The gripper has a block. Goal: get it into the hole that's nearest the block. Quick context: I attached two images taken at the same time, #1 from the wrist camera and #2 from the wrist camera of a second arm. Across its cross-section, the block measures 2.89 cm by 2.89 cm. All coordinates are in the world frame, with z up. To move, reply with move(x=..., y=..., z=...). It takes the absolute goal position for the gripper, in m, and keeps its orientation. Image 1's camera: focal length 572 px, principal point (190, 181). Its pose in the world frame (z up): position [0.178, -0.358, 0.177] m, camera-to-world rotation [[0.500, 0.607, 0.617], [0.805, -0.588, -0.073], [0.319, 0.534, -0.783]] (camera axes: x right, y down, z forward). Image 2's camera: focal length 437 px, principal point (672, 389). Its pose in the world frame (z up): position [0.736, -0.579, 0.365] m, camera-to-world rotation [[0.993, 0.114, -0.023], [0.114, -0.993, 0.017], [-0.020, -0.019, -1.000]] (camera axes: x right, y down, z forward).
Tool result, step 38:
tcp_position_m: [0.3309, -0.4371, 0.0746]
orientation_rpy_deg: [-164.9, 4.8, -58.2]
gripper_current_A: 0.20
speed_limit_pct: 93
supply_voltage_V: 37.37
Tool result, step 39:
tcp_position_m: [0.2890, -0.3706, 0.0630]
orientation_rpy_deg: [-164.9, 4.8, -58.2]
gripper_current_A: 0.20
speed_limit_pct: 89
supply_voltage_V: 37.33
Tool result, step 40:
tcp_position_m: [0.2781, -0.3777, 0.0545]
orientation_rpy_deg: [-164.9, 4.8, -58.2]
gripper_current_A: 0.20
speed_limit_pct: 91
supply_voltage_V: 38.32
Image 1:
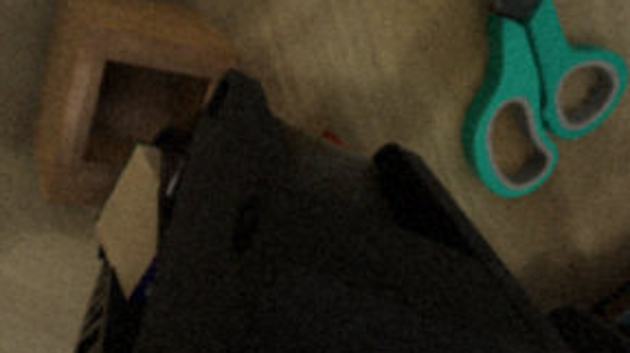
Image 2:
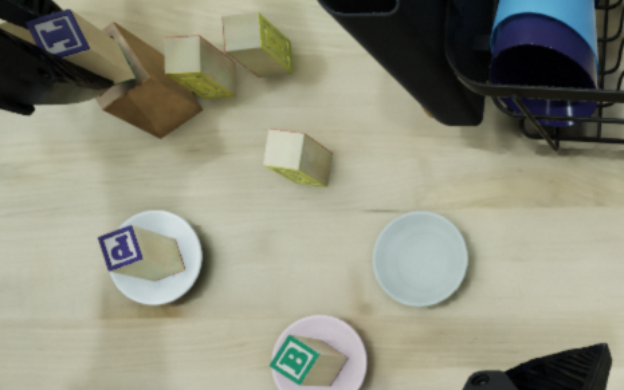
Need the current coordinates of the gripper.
[0.2781, -0.3777, 0.0545]

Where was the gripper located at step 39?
[0.2890, -0.3706, 0.0630]

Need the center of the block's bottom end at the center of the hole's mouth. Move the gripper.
move(x=0.2625, y=-0.3682, z=0.0451)
